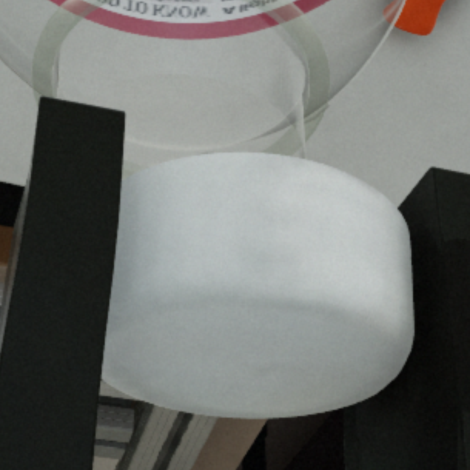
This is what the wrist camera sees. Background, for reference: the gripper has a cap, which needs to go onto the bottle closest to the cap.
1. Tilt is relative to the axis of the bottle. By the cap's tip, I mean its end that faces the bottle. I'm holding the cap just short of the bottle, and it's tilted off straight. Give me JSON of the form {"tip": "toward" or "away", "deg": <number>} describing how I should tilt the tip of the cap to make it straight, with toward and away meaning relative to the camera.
{"tip": "away", "deg": 8}
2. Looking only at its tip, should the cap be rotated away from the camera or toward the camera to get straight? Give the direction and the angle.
Away from the camera, 8°
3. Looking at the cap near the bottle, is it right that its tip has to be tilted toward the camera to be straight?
No
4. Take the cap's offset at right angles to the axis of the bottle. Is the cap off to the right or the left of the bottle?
It's off to the right.
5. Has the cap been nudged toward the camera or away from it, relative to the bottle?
Away from it
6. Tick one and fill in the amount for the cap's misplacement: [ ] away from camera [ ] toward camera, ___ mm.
Away from camera, 5 mm
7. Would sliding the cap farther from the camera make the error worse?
Yes
